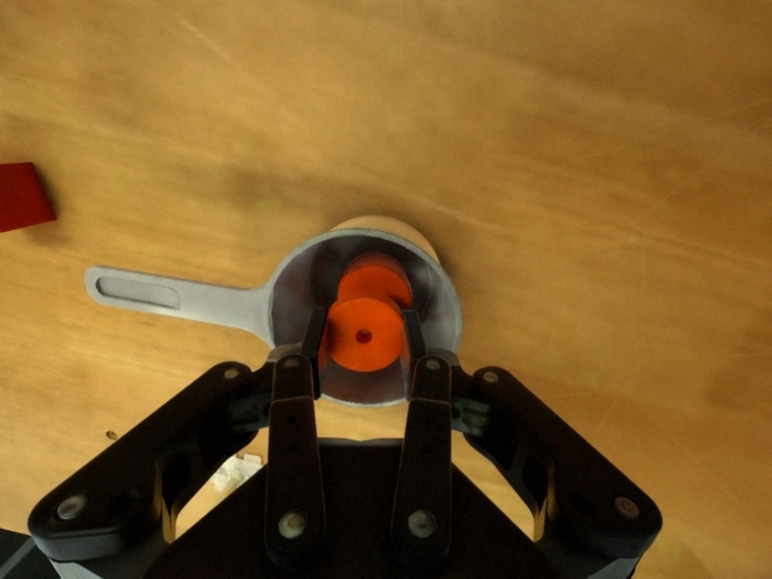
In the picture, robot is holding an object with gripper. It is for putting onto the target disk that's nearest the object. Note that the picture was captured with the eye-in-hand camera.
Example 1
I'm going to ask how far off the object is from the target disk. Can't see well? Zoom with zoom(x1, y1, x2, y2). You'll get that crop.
zoom(320, 210, 490, 380)
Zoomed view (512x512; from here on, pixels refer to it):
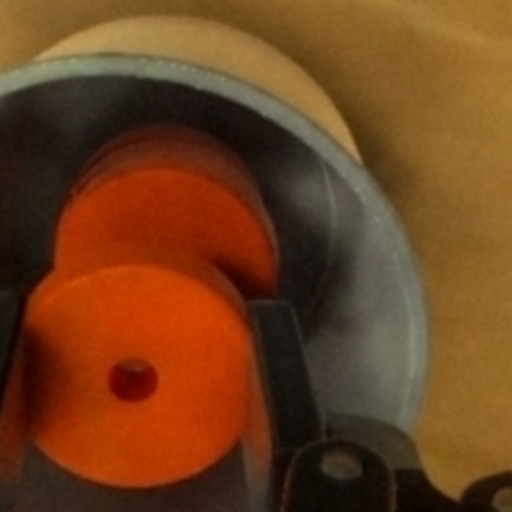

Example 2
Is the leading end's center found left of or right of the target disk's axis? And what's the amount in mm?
1.0 mm left

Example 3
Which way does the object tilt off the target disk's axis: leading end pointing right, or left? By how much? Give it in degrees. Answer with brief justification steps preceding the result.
Leading end at [137, 350]
10 mm back along its center line: [135, 382]
If it were straight, that would be at [127, 382]
The difference has a component of 7.6 px right
At about 6.86 px/mm, that's 7.6 / 6.86 = 1.1 mm
Its back end leans asin(1.1 / 10) = 6° that way, so its leading end points left
Answer: 6 degrees left

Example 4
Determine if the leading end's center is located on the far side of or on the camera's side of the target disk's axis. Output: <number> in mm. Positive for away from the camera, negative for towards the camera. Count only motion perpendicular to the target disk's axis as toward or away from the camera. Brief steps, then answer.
Leading end at [137, 350], target disk at [164, 275]
Gap along the axis ≈ 15.0 mm
Pushed straight on, it lands at [149, 307]
Its miss has a component of 34.8 px away from the camera
Scale that way ≈ 5.47 px/mm
Offset = 34.8 / 5.47 = 6.4 mm
Answer: 6.4
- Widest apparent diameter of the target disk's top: 226 px
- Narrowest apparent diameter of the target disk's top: 204 px
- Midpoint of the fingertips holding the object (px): [137, 347]
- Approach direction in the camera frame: [0.08, -0.38, 0.92]
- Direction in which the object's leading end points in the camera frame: [-0.03, -0.37, 0.93]
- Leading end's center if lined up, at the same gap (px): [153, 316]
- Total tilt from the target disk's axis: 7 degrees
